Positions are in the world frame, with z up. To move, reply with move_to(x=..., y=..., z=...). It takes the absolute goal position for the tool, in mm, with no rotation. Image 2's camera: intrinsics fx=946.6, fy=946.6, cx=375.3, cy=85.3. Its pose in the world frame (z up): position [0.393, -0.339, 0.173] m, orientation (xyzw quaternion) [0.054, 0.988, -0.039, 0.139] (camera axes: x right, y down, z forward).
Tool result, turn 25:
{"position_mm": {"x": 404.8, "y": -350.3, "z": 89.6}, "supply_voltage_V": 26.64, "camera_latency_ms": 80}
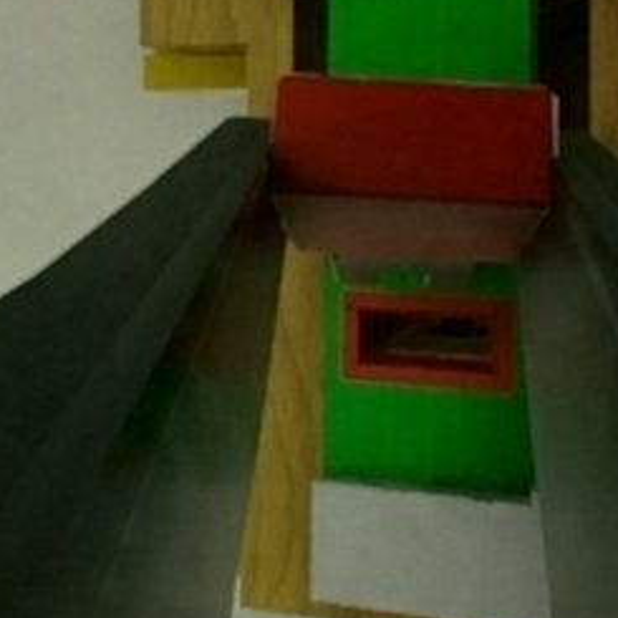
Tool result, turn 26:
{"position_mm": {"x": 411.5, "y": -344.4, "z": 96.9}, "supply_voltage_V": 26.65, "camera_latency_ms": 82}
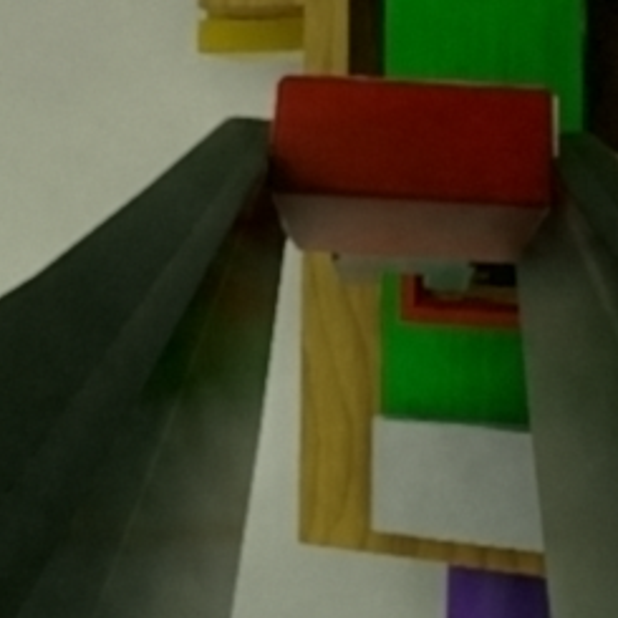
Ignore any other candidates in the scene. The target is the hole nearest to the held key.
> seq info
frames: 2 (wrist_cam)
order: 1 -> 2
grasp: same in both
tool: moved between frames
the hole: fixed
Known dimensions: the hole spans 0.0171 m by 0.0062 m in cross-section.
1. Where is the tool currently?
{"x": 411.5, "y": -344.4, "z": 96.9}
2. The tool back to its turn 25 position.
move_to(x=404.8, y=-350.3, z=89.6)
